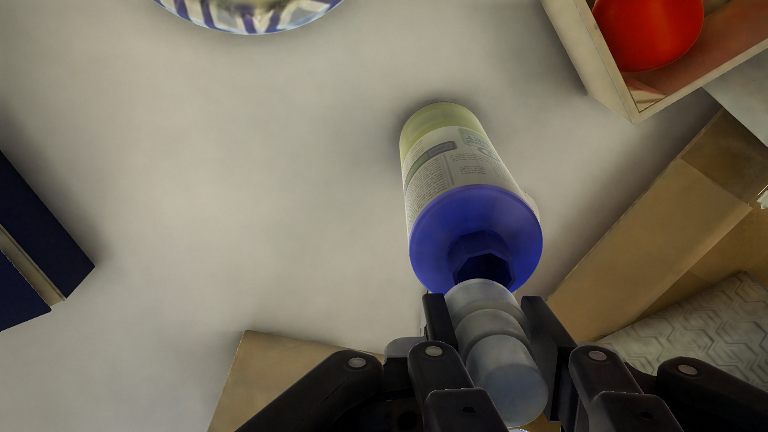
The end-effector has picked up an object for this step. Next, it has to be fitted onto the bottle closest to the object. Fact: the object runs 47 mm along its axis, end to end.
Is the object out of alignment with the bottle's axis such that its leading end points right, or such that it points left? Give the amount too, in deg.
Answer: left, 4 degrees

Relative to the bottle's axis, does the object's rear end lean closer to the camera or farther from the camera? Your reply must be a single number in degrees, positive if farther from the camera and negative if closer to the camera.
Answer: -14

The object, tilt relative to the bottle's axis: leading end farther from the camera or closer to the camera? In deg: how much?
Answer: farther, 14 degrees

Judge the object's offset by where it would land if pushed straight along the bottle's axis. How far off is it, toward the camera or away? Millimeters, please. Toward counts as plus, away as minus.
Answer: -6.6 mm

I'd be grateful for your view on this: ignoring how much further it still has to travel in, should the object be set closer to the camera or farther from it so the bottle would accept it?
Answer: closer
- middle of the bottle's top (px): (484, 277)
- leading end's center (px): (477, 317)
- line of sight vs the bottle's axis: 35 degrees
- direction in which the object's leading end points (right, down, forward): [0.00, -0.21, 0.98]
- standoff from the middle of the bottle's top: 11.9 mm
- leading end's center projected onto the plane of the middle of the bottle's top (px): (471, 296)
